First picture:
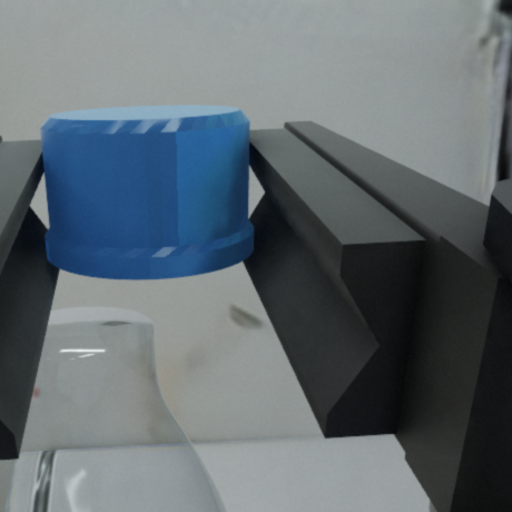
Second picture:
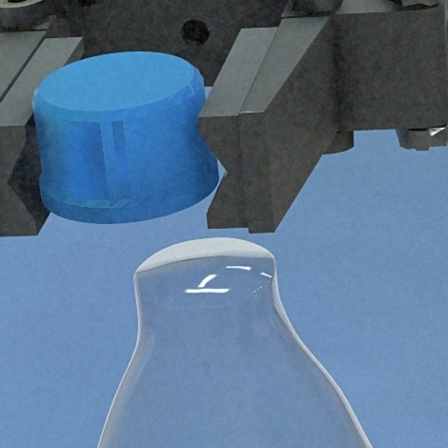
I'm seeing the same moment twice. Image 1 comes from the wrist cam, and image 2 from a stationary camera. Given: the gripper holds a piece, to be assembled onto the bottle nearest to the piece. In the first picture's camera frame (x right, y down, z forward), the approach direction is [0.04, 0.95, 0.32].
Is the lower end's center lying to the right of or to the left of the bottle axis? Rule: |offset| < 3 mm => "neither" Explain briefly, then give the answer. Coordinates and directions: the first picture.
Lower end at (150, 248), bottle at (79, 328)
Gap along the axis ≈ 14.9 mm
Pushed straight on, it lands at (153, 336)
Its miss has a component of 74.1 px right
Scale that way ≈ 5.87 px/mm
Offset = 74.1 / 5.87 = 12.6 mm
Answer: right
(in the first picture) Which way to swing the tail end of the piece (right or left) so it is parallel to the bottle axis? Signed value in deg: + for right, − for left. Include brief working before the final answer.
Lower end at (150, 248)
20 mm back along its center line: (144, 117)
If it were straight, that would be at (144, 117)
The difference has a component of 0.5 px left
At about 6.69 px/mm, that's 0.5 / 6.69 = 0.1 mm
Its tail end leans asin(0.1 / 20) = 0° that way
Answer: 0
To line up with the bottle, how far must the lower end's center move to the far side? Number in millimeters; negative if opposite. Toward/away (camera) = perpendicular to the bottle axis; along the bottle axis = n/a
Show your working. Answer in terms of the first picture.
The first picture: lower end at (150, 248), bottle at (79, 328)
The second picture: lower end at (130, 186), bottle at (204, 271)
Let g be the gap along the axis, d the offset away from the first picture's camera, and s the offset to the right in the first picture
s ≈ 12.6 mm
In the first picture it looks 11.8 mm out along the axis: 0.95 g + 0.32 d - 0.02 s = 11.8
In the second picture it looks 17.0 mm out along the axis: 0.89 g - 0.46 d + 0.08 s = 17.0
Solving: g = 14.8 mm, d = -6.2 mm
Answer: 6.2
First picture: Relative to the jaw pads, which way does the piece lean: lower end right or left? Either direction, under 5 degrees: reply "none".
none
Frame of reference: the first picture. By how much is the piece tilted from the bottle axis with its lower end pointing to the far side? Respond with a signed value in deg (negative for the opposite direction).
3
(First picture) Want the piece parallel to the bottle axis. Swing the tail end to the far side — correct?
yes
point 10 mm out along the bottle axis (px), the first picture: (74, 272)
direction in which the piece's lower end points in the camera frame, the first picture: [0.03, 0.93, 0.37]
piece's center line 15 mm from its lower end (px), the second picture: (120, 110)
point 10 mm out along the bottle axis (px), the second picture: (197, 222)
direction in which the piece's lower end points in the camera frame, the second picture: [0.13, 0.90, 0.42]
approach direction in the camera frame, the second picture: [0.14, 0.87, 0.47]
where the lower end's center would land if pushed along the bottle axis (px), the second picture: (140, 258)
